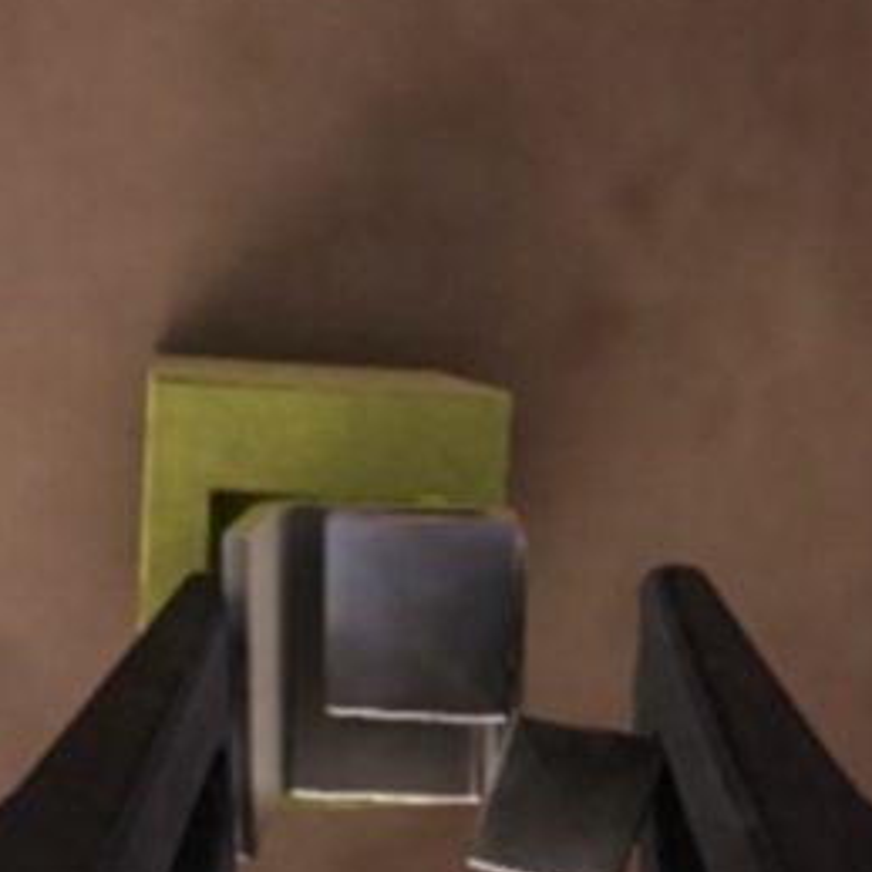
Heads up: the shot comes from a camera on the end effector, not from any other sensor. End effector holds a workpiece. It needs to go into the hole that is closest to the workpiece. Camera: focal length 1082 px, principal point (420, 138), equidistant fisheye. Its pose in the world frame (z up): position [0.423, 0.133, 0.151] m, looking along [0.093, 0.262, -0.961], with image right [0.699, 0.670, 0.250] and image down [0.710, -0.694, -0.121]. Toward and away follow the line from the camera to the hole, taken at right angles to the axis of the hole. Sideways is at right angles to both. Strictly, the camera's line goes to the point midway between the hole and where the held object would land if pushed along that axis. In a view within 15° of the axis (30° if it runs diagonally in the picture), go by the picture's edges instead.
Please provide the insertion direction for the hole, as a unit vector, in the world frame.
[0.00, 0.00, -1.00]
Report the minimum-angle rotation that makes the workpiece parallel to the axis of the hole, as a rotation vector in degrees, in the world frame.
[-9, 13, 0]
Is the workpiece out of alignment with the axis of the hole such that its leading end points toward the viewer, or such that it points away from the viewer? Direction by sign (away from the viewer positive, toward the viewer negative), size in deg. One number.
9.9
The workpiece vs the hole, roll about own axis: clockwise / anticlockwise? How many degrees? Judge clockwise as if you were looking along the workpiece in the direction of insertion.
2.9 degrees anticlockwise
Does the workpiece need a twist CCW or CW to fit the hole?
It needs a 2.9° twist CW.
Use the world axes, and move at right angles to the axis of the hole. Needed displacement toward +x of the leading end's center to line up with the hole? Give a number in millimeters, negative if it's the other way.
-2
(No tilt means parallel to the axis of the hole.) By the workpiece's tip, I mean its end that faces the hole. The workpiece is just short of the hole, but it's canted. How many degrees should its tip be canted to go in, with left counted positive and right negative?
+12.5°
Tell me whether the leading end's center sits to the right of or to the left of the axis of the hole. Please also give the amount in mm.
5 mm right
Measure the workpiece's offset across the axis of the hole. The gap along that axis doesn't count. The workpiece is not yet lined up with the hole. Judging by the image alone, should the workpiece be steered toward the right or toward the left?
Toward the left
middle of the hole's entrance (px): (322, 631)
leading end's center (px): (384, 653)
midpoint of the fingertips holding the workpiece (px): (443, 610)
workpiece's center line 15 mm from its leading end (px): (374, 701)
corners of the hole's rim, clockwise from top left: (209, 488), (447, 495), (428, 755), (200, 758)
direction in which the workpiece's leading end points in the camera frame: [0.02, 0.17, 0.98]
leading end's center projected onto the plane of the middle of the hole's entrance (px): (357, 613)
